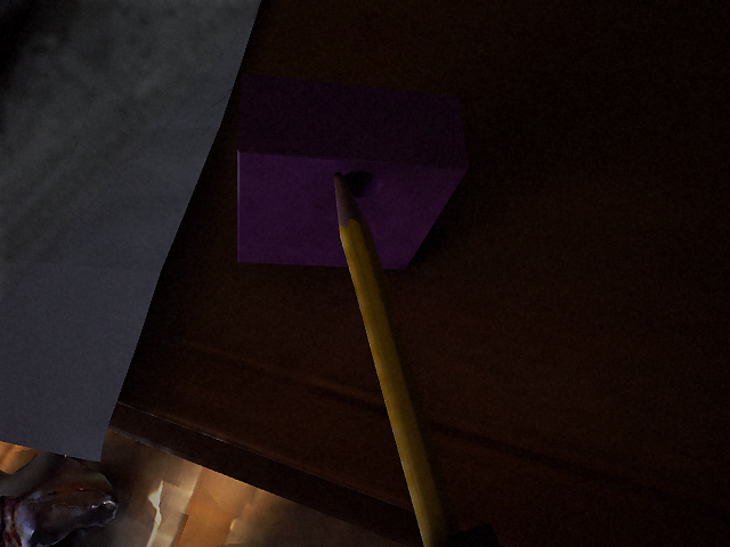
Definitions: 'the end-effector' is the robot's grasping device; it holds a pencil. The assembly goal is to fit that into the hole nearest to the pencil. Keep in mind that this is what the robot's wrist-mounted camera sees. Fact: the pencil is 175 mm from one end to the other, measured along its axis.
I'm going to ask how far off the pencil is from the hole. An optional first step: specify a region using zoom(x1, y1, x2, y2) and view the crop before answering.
zoom(210, 100, 400, 290)
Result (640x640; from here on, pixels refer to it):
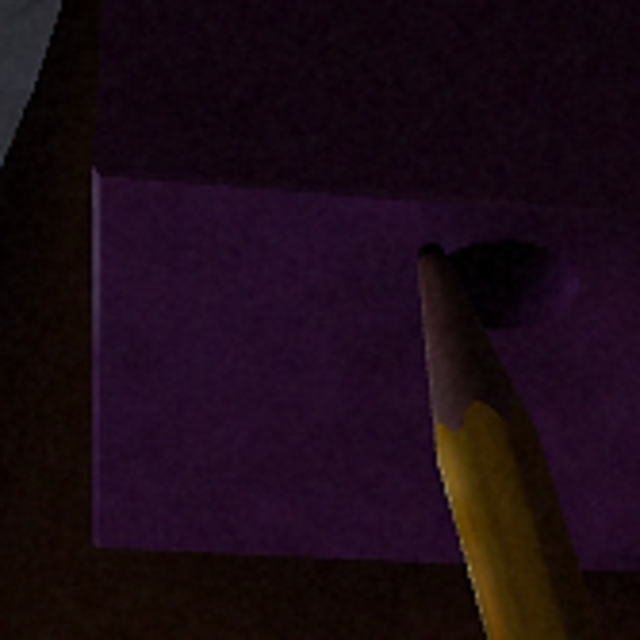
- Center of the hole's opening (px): (500, 286)
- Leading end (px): (428, 246)
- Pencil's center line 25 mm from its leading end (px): (512, 545)
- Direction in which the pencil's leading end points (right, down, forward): [-0.24, -0.87, 0.43]
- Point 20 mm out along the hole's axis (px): (510, 523)
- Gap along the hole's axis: 2 mm
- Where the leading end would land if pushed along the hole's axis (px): (428, 224)
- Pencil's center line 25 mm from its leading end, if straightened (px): (436, 562)

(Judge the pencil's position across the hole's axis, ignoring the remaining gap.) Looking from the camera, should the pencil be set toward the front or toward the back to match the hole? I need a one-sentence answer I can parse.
It should be set toward the back.

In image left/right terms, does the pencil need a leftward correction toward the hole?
No

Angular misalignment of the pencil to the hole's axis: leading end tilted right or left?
Left

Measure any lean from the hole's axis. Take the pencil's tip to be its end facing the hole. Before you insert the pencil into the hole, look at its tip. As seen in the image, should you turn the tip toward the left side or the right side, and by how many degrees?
The right side, 12 degrees
